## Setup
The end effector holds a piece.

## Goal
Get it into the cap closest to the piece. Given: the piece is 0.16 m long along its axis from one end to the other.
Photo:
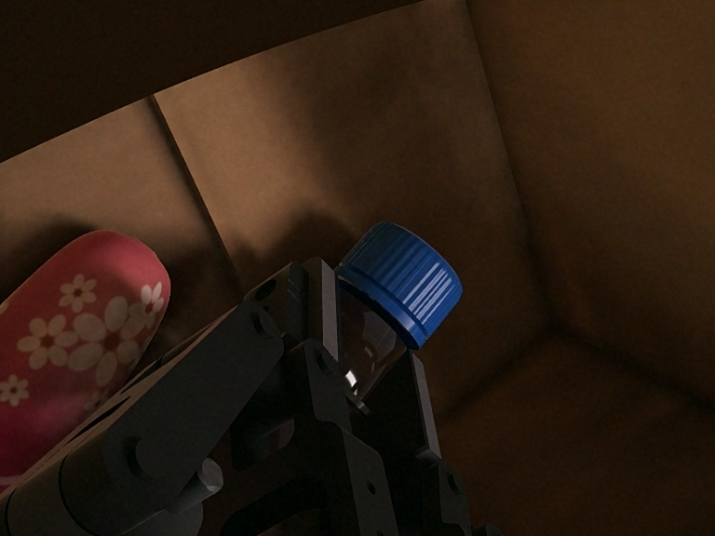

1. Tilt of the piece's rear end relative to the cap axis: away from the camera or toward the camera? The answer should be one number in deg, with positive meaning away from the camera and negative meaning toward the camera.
0.0
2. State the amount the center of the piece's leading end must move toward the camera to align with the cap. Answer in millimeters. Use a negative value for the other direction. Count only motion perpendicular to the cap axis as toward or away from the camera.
-0.3
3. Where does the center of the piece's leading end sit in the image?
(368, 318)
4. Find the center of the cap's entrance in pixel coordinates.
(373, 312)
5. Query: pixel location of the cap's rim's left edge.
(335, 279)
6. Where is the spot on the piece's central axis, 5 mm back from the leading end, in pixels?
(356, 332)
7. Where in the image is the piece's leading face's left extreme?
(331, 286)
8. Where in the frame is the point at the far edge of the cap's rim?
(368, 318)
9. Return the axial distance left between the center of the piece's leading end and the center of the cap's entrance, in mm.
2.1 mm
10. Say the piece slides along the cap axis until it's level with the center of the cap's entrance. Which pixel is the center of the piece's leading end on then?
(374, 312)
